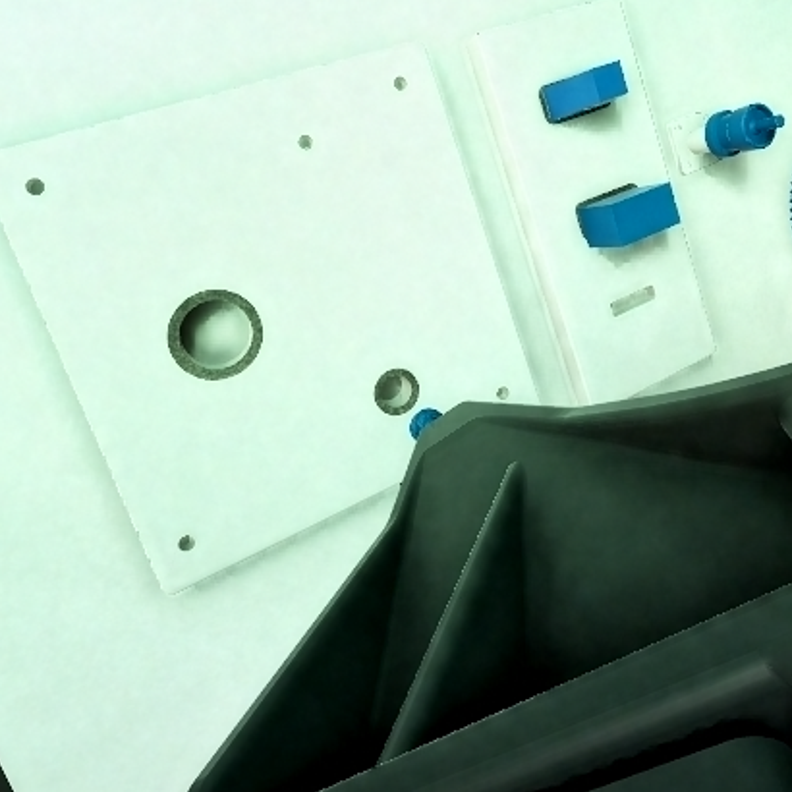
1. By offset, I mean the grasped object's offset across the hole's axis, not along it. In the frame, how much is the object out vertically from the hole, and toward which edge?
1.5 mm, toward the bottom edge

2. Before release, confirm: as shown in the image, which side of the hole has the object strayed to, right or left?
Left

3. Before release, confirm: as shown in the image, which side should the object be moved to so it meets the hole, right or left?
Right
